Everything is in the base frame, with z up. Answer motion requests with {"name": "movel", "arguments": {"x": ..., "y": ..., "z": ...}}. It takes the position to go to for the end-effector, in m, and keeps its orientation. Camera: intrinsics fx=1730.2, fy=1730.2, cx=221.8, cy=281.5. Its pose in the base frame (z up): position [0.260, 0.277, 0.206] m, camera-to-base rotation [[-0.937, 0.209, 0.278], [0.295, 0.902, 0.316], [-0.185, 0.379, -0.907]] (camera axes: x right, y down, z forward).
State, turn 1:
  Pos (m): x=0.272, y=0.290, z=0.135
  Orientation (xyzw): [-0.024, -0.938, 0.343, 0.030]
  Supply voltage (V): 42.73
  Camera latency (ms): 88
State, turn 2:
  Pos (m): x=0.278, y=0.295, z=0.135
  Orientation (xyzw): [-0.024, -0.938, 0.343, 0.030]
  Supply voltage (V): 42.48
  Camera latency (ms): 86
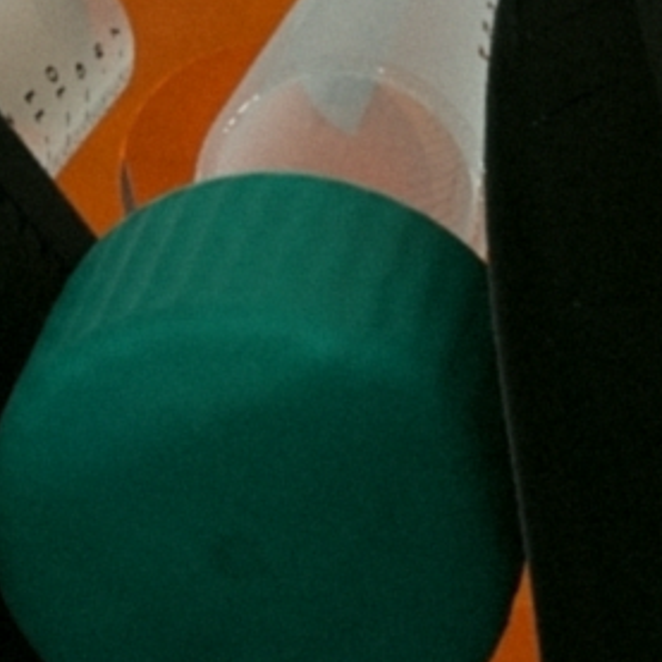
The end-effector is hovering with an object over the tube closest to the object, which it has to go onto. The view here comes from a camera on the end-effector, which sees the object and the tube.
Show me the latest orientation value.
[-0.024, -0.938, 0.343, 0.030]
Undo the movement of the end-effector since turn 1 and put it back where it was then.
{"name": "movel", "arguments": {"x": 0.272, "y": 0.290, "z": 0.135}}
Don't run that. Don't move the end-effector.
{"name": "movel", "arguments": {"x": 0.278, "y": 0.295, "z": 0.135}}
